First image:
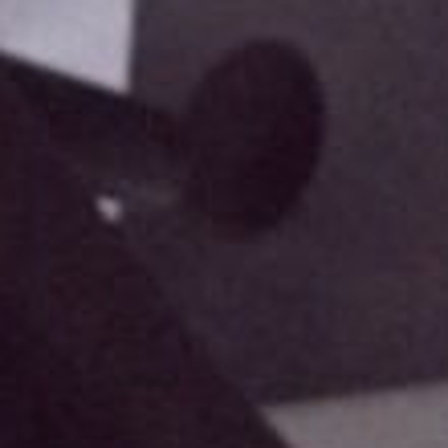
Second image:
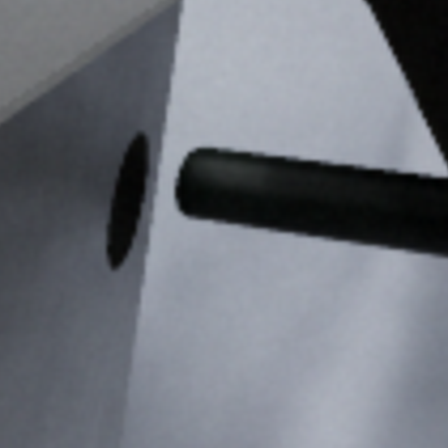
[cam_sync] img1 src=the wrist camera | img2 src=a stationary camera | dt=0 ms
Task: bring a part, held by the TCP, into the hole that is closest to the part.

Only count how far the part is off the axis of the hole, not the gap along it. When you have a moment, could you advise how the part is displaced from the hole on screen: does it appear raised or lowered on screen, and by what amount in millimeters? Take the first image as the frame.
Lowered, 1.8 mm
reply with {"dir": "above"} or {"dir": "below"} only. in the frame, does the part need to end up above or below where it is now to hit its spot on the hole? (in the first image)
{"dir": "above"}
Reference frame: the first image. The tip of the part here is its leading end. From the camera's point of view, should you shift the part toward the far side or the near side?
The near side
